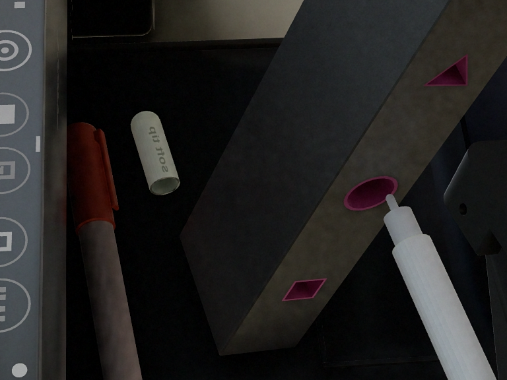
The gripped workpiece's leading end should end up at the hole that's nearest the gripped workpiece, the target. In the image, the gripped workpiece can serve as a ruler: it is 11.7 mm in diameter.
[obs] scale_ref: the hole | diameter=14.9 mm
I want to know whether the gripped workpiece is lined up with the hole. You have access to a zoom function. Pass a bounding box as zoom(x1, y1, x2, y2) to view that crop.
zoom(270, 130, 460, 320)
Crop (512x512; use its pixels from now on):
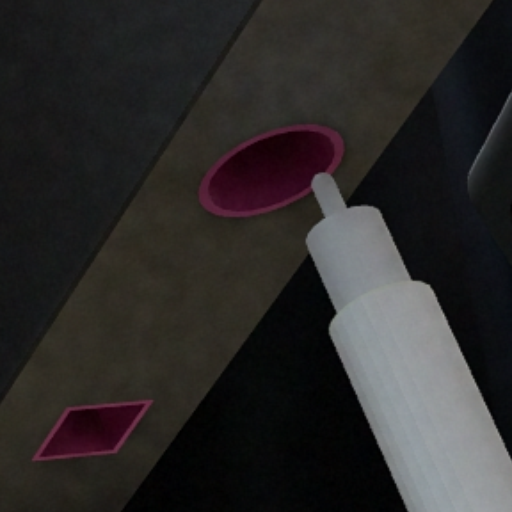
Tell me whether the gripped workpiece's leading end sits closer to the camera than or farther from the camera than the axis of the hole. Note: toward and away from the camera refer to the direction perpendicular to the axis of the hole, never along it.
Closer
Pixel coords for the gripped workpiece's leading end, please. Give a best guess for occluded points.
(318, 174)
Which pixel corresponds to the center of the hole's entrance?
(271, 171)
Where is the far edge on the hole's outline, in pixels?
(284, 200)
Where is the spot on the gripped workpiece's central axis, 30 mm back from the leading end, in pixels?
(424, 407)
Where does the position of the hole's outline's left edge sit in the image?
(209, 198)
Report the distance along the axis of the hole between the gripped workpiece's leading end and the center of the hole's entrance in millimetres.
3.8 mm
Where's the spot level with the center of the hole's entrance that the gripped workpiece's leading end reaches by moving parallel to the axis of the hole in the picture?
(306, 146)
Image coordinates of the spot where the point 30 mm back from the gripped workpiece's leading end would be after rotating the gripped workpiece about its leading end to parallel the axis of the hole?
(422, 405)
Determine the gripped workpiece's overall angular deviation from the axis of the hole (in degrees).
1°
